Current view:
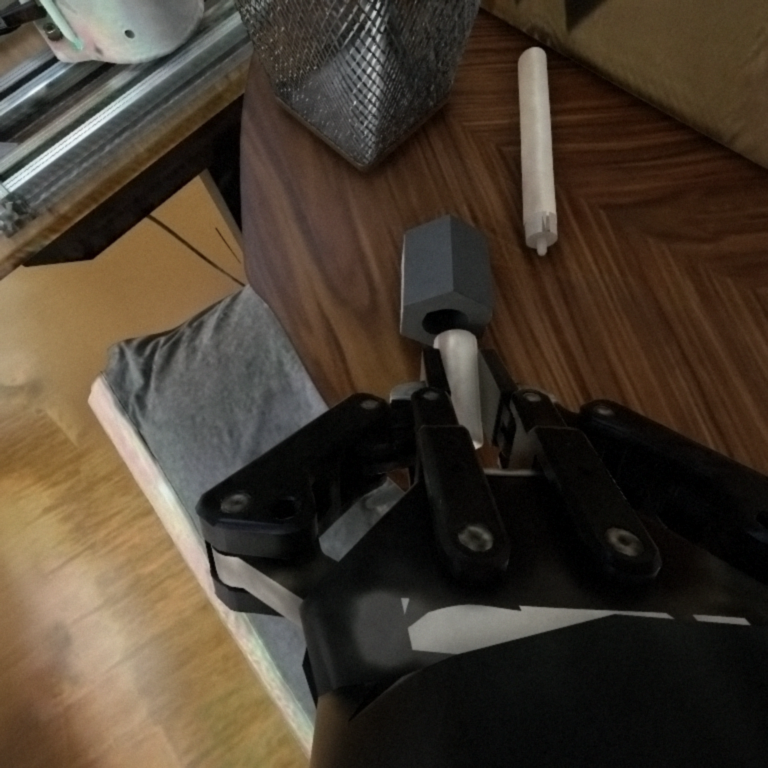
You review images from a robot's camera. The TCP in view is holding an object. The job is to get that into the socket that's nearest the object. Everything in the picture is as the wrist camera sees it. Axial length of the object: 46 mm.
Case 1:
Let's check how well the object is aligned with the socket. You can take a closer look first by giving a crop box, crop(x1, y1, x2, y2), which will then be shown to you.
crop(370, 270, 560, 460)
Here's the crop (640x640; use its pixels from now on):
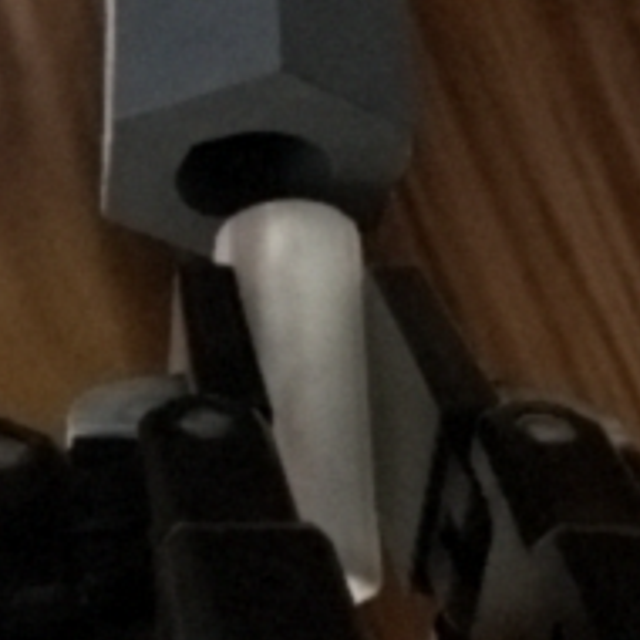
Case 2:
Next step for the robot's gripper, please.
Tilt the object's tail end 4 deg nearer to the camera, pivoting on its leading end. Shift the object 3 mm to the left and 9 mm nearer to the camera. Then guide it straight in.
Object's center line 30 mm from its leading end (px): [294, 459]
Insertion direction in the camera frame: [0.04, -0.89, 0.45]
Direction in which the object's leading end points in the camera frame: [0.02, -0.92, 0.39]
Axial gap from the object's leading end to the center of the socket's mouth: 2 mm
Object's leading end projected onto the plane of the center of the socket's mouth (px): [283, 216]
